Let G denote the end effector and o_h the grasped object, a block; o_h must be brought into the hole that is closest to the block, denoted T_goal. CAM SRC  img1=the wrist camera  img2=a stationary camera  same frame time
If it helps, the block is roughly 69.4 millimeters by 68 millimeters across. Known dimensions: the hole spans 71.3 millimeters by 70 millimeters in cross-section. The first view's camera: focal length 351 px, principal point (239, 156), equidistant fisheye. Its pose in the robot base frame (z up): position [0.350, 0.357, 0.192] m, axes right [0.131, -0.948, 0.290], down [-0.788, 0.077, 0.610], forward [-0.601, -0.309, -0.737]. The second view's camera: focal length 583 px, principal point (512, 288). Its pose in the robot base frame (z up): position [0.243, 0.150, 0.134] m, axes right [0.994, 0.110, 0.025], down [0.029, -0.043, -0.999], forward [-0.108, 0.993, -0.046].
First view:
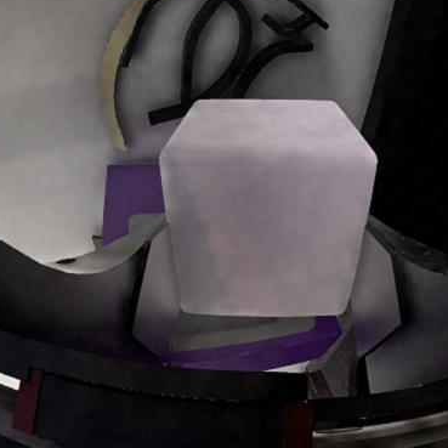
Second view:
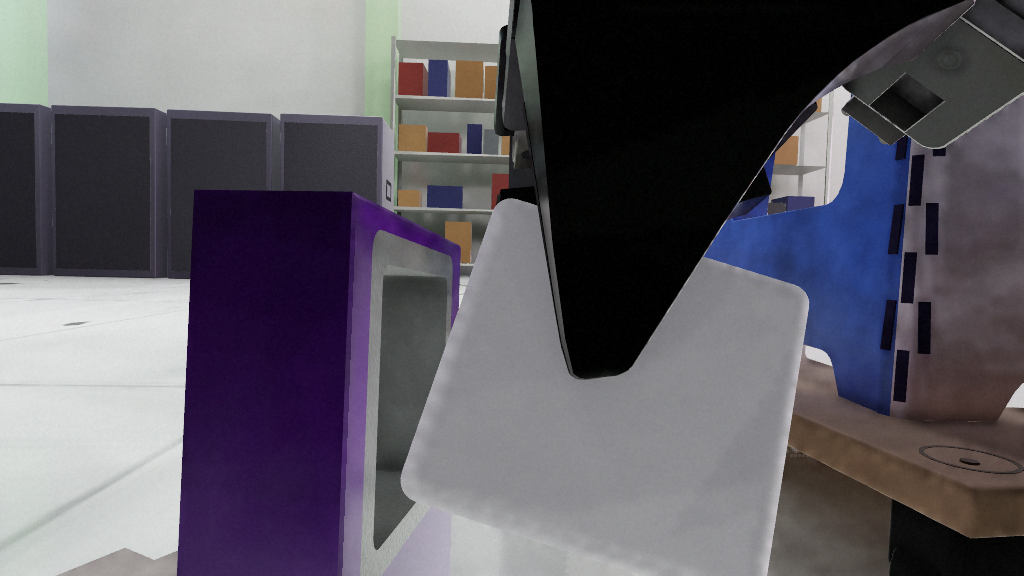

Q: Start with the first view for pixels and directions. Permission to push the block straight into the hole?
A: Not yet. Tilt the block's rear end 10° right and 13° towards the camera, pivoting on its leading end. Turn it 17° counterclockwise, as seen from its rear end. Shift the block 23.8 mm left and 2.3 mm away from the camera. Then slide it straight in.

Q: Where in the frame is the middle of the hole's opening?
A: (213, 269)

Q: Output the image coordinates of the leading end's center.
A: (263, 267)

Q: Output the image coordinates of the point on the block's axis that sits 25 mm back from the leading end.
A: (264, 224)

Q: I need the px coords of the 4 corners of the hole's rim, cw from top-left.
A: (142, 224), (261, 215), (298, 317), (150, 338)

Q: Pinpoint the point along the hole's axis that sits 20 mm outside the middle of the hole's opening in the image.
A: (217, 246)

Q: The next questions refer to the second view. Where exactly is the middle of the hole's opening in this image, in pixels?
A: (417, 388)

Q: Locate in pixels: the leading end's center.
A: (454, 357)

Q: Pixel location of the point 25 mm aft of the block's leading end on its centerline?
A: (545, 386)

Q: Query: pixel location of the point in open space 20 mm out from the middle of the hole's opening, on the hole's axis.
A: (483, 391)

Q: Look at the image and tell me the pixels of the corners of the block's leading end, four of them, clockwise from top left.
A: (497, 193), (489, 282), (423, 480), (393, 489)

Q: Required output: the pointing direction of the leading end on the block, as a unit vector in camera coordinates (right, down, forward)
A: [-0.95, -0.30, 0.03]

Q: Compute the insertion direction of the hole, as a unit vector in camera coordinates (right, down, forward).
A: [-0.99, -0.03, 0.11]

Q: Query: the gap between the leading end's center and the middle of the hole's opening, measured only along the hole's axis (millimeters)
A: 15.2

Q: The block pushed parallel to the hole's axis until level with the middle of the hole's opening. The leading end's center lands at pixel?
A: (398, 355)

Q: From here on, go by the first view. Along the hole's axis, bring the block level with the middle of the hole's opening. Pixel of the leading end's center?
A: (258, 283)
